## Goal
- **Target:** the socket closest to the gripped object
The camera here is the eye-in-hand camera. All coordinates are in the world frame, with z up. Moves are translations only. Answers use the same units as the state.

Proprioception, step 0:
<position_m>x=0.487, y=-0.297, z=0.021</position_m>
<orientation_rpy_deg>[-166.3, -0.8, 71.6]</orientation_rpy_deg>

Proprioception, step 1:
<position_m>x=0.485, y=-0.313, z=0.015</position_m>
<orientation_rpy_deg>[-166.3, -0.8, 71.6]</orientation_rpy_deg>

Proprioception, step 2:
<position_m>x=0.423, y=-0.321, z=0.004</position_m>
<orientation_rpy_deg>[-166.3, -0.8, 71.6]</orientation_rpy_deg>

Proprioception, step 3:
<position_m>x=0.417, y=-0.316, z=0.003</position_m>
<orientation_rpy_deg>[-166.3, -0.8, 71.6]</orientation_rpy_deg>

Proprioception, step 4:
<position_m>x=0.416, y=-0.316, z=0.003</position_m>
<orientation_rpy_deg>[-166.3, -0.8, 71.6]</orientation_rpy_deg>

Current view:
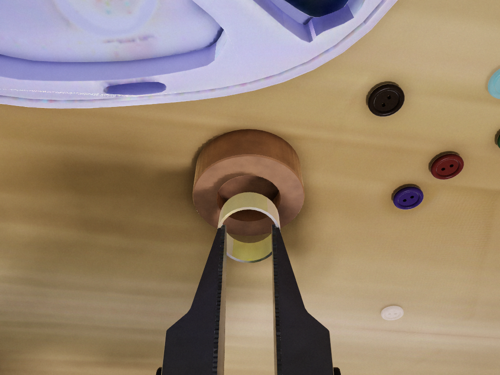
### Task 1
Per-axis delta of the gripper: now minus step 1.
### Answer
x=-0.069, y=-0.003, z=-0.012
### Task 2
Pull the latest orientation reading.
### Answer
[-166.3, -0.8, 71.6]
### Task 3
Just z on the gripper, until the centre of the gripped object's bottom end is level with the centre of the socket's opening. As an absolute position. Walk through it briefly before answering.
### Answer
Now at x=0.416, y=-0.316, z=0.003
Move by x=0.000, y=0.000, z=-0.010
x: 0.416 + 0.000 = 0.416
y: -0.316 + 0.000 = -0.316
z: 0.003 - 0.010 = -0.007
Answer: x=0.416, y=-0.316, z=-0.007
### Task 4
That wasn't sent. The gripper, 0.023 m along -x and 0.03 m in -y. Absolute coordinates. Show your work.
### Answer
Now at x=0.416, y=-0.316, z=0.003
Move by x=-0.023, y=-0.030, z=0.000
x: 0.416 - 0.023 = 0.393
y: -0.316 - 0.030 = -0.346
z: 0.003 + 0.000 = 0.003
Answer: x=0.393, y=-0.346, z=0.003
